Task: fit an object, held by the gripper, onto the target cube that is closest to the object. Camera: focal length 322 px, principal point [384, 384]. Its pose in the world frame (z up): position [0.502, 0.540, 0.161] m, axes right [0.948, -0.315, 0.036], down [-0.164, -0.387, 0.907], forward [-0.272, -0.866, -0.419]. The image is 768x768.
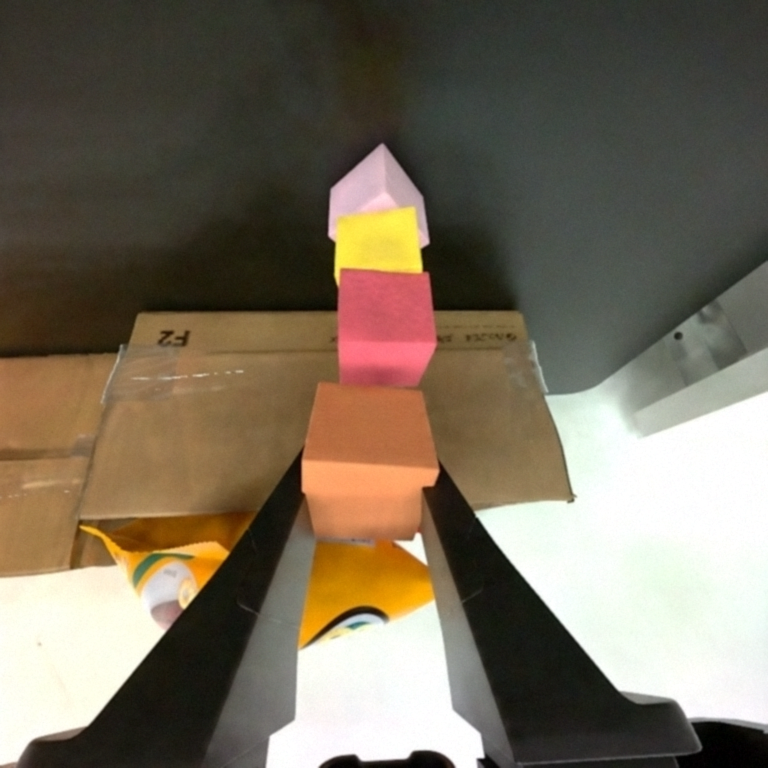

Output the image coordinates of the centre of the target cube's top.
[383, 368]
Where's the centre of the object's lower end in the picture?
[365, 422]
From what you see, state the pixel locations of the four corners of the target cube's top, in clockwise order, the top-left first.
[337, 342], [438, 344], [417, 387], [339, 386]
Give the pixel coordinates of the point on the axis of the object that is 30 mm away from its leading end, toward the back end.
[365, 492]
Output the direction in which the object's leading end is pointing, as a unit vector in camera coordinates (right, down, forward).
[-0.04, -0.58, 0.81]
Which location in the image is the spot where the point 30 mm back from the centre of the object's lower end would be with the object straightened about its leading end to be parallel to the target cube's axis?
[367, 509]
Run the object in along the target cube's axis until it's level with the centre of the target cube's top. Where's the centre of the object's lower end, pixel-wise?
[365, 368]
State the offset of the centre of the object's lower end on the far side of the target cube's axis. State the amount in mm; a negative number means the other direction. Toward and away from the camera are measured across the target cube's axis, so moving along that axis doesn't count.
+0.2
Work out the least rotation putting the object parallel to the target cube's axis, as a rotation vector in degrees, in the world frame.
[28, -10, 0]
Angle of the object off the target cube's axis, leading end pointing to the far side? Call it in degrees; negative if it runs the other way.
+30
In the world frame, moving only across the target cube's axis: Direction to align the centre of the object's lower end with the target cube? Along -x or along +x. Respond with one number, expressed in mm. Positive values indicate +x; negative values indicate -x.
+7.0
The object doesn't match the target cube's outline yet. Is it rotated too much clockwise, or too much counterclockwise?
It's rotated too much clockwise.
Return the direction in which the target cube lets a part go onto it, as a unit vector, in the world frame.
[0.00, 0.00, -1.00]
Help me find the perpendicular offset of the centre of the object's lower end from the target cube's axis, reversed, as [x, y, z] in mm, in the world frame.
[7.0, -2.2, 0.0]
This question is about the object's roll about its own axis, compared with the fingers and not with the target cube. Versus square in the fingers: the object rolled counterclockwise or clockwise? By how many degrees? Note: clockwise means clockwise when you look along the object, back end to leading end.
Clockwise, 10°
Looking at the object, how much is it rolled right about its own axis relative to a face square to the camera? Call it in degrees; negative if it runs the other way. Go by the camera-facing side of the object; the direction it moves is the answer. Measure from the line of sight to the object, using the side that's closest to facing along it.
+6
